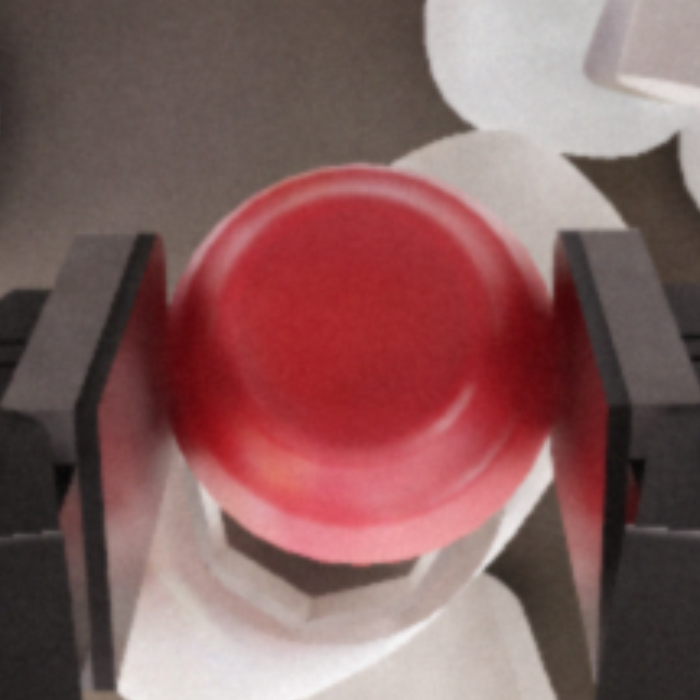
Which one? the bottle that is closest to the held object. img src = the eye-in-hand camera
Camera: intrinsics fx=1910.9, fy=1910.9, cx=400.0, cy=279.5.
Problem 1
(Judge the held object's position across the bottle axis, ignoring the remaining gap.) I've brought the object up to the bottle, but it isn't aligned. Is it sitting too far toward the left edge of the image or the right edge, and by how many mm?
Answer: The right edge, 3 mm

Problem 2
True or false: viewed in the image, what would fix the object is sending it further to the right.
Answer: False

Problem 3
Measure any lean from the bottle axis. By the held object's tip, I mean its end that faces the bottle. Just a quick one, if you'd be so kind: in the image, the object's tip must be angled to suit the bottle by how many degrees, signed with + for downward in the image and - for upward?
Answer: -10°

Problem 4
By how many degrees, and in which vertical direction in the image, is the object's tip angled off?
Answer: 10° down

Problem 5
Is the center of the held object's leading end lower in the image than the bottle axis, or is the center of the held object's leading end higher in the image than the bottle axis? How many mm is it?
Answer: 12 mm higher

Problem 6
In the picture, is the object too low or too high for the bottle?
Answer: It's too high in the picture.

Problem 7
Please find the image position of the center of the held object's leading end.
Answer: (361,362)

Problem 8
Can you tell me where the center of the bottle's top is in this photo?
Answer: (330,484)

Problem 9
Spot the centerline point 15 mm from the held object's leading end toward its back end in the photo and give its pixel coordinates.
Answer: (357,344)

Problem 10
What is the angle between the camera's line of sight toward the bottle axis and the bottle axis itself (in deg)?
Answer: 8

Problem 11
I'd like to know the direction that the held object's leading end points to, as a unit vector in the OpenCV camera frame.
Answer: [0.00, 0.14, 0.99]

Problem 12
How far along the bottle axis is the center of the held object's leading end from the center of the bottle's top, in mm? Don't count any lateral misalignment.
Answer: Hard to tell when looking along the axis: roughly 3 to 22 mm. A side view would help.

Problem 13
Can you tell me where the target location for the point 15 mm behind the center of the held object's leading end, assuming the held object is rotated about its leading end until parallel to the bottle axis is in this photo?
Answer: (360,376)

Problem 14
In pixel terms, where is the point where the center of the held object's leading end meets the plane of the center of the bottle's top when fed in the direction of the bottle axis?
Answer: (362,353)

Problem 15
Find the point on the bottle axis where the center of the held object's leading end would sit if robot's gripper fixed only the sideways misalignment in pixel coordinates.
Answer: (327,501)
